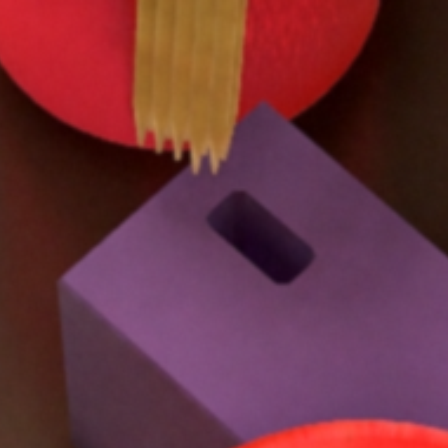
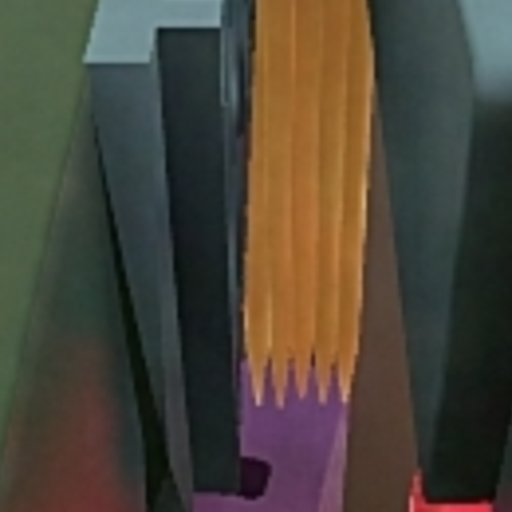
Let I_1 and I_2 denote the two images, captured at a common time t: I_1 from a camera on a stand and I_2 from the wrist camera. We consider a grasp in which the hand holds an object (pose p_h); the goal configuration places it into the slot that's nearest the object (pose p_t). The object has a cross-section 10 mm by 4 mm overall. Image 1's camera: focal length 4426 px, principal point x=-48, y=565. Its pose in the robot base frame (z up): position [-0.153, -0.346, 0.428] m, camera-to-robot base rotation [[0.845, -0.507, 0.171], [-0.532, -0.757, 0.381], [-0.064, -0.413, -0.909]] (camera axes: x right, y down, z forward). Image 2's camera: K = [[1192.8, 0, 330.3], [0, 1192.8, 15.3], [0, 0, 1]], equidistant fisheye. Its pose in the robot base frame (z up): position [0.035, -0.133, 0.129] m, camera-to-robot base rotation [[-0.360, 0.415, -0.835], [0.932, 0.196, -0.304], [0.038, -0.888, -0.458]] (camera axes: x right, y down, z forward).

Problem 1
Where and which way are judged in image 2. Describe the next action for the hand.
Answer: Swing the object's top 4° further from the camera, pivoting on its leading end. Roll it 17° clockwise, as seen from its top. Move the object 8.6 mm to the left and 0.9 mm nearer to the camera. Then slide it straight in.
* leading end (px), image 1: x=181, y=155
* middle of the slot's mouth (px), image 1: x=260, y=237
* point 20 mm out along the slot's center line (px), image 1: x=260, y=137
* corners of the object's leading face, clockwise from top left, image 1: x=149, y=127, x=227, y=163, x=214, y=184, x=136, y=148
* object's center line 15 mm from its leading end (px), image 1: x=187, y=71
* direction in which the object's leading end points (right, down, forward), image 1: [0.01, 0.46, 0.89]
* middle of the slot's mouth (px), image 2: x=211, y=471
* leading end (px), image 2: x=300, y=398
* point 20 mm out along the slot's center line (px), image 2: x=206, y=325
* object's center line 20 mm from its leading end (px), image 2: x=302, y=244
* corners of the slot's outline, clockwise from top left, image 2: x=163, y=442, x=274, y=461, x=262, y=501, x=148, y=481
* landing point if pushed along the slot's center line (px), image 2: x=298, y=465
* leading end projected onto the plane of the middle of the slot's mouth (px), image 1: x=183, y=203
